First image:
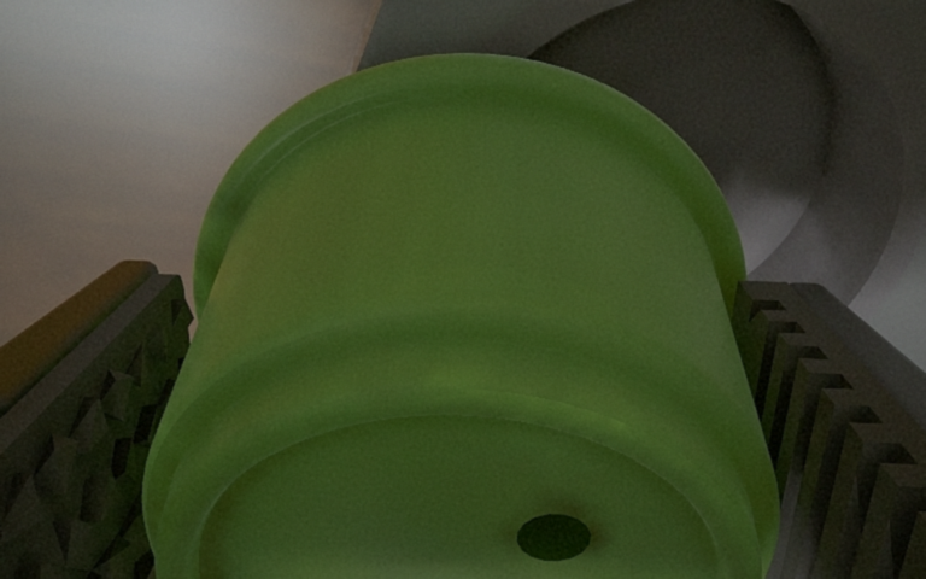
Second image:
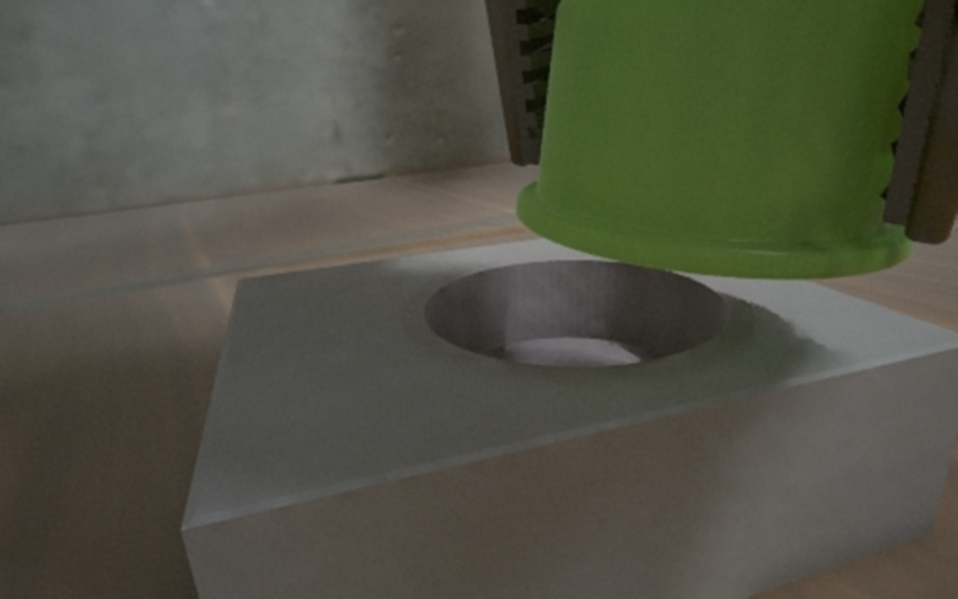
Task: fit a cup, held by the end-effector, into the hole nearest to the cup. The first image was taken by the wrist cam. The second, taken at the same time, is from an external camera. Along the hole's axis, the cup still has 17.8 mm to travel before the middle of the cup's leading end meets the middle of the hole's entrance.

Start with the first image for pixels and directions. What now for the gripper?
Swing the cup's tail end 4 deg right, pivoting on its leading end. Shift the cup 22.0 mm right and 9.0 mm away from the camera. Then slide it straight in.
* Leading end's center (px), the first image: [468, 312]
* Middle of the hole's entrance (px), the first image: [667, 230]
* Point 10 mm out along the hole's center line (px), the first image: [691, 276]
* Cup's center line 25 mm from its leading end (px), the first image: [459, 529]
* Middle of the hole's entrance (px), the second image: [570, 301]
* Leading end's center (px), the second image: [694, 222]
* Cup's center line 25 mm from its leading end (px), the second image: [725, 24]
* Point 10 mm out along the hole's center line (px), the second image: [570, 247]
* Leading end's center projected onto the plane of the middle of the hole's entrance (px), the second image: [686, 338]
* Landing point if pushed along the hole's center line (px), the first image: [460, 223]
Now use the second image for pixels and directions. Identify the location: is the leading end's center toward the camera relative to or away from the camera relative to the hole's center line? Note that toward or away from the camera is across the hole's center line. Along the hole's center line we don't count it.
Toward
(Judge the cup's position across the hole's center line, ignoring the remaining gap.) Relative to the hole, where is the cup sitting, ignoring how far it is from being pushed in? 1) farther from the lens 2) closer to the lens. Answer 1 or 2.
2
